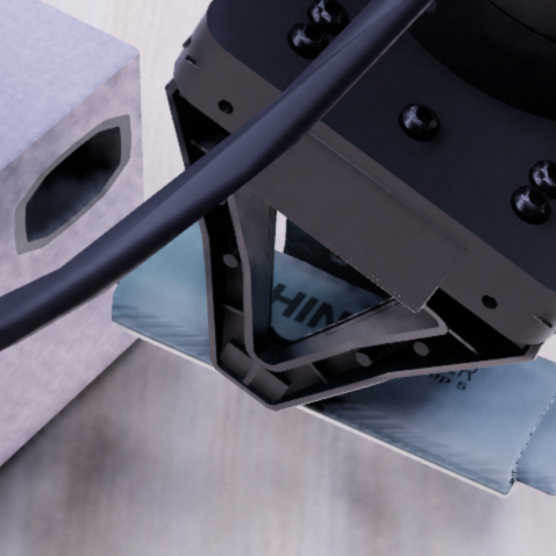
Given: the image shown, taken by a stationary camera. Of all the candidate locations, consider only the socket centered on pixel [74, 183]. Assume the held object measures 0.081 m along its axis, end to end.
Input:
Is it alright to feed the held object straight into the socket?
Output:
No. Swing the held object's rear end 4.6° toward the bottom of the picture and 7.3° toward the viewer, pivoting on its leading end. Move the held object 0.7 cm toward the top of the picture and 1.4 cm toward the viewer. Then slide it straight in.
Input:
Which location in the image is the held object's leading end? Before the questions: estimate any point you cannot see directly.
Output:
(146, 268)
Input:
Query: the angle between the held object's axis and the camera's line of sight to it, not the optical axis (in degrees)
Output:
70.5°
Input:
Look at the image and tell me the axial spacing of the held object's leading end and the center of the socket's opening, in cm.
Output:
1.2 cm
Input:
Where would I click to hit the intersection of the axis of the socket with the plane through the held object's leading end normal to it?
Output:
(131, 213)
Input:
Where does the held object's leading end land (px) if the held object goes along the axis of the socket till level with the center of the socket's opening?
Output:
(90, 238)
